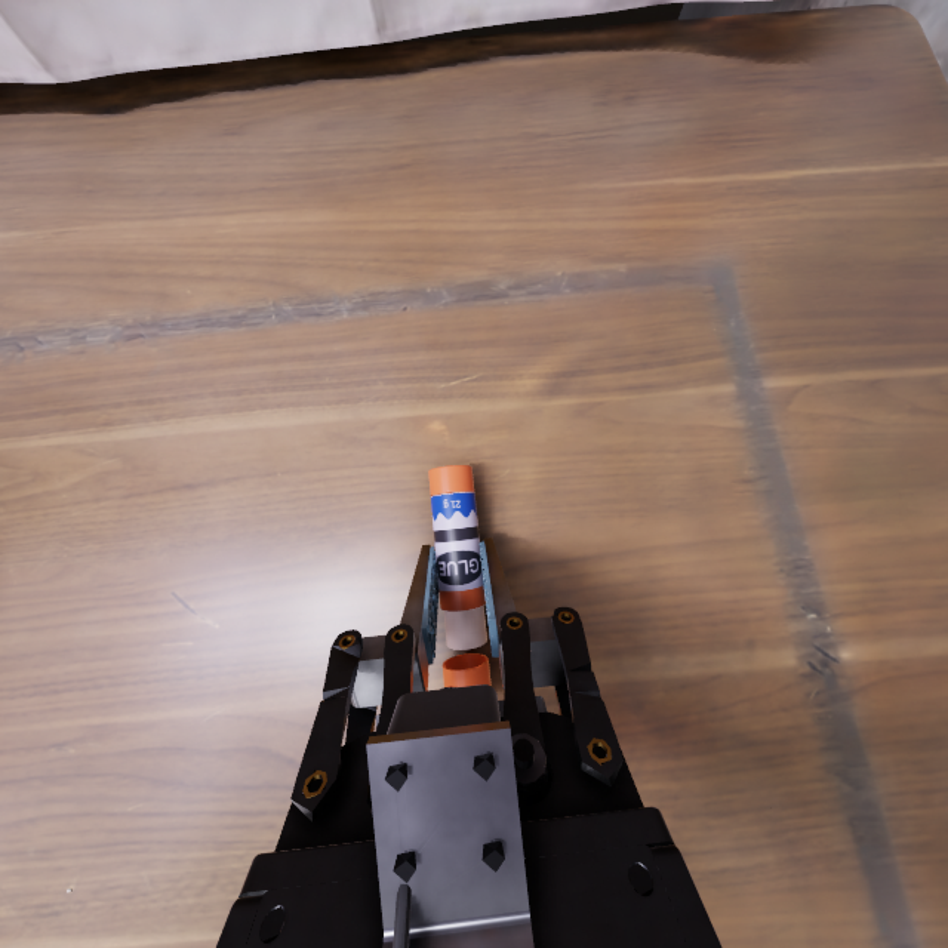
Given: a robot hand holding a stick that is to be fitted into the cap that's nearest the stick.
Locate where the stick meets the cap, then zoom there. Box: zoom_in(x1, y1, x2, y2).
zoom_in(380, 470, 630, 720)
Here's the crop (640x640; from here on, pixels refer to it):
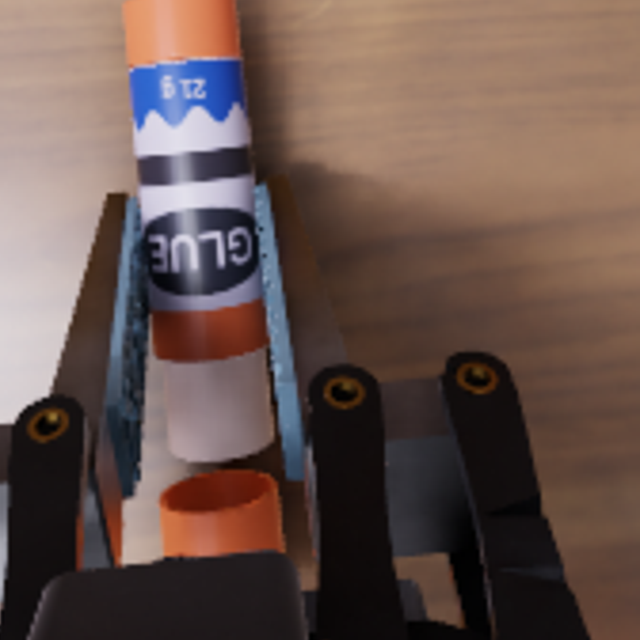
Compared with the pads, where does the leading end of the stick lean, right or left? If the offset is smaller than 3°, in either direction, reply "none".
none
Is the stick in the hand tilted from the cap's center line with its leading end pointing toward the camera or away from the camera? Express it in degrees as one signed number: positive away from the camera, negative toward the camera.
3
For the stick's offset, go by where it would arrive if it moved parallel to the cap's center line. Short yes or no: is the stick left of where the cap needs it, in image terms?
No
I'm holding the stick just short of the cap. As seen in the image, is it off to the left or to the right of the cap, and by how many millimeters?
To the right, 2.0 mm
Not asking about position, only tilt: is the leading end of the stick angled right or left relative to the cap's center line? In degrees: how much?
0°
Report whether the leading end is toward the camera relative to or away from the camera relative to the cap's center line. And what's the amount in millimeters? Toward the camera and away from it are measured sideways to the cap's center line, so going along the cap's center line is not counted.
Unclear from this view: somewhere between 7.0 mm toward and 4.0 mm away. I'd look again from closer, or from another side.
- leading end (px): (222, 441)
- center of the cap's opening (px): (217, 490)
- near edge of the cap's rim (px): (219, 510)
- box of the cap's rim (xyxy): [164, 471, 270, 511]
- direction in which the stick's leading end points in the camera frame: [0.10, 0.99, -0.13]
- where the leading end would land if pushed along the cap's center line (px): (227, 492)
